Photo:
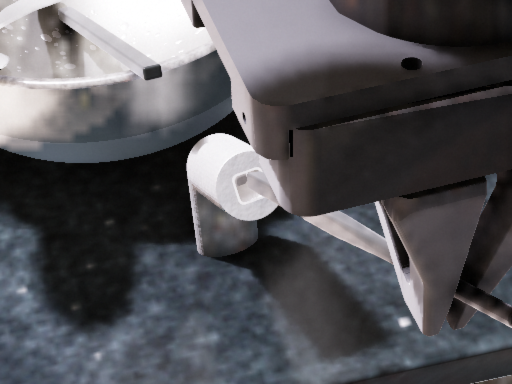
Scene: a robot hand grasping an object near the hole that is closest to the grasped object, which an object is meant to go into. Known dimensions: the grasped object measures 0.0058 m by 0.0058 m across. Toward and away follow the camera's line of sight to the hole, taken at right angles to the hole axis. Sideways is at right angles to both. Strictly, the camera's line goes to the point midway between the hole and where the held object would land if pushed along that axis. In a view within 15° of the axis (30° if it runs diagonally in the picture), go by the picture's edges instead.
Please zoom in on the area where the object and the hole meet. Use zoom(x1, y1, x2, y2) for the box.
zoom(200, 130, 300, 230)
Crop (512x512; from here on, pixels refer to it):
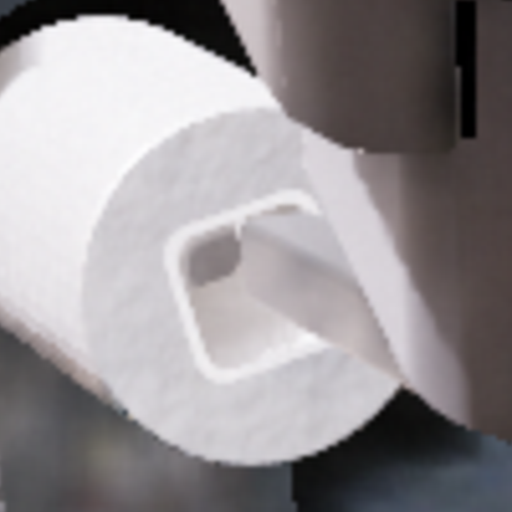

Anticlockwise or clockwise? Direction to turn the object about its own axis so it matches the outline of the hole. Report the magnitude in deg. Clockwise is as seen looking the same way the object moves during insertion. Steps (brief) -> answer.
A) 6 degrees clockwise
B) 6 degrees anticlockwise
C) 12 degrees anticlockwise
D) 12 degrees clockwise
Across its leading end, its midline runs from (276, 213) to (285, 297)
Matched to the hole, that would run from (268, 215) to (293, 295)
So it's rolled about 12° clockwise
Final answer: C

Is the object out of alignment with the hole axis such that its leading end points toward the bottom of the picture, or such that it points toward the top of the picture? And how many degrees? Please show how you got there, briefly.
Leading end at (280, 255)
10 mm back along its center line: (314, 273)
If it were straight, that would be at (316, 277)
The difference has a component of 2.1 px toward the top of the picture
At about 15.0 px/mm, that's 2.1 / 15.0 = 0.1 mm
Its tail end leans asin(0.1 / 10) = 1° that way, so its leading end points toward the bottom of the picture
Final answer: 1 degree down

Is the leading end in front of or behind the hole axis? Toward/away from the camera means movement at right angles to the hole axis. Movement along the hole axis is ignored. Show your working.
Leading end at (280, 255), hole at (257, 286)
Gap along the axis ≈ 11.5 mm
Pushed straight in, it lands at (241, 231)
Its miss has a component of 42.5 px toward the viewer
Scale that way ≈ 13.91 px/mm
Offset = 42.5 / 13.91 = 3.1 mm
Final answer: in front
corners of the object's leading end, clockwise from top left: (235, 218), (318, 208), (326, 292), (243, 303)
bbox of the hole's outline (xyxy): [169, 195, 344, 377]
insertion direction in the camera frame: [-0.24, -0.15, 0.96]
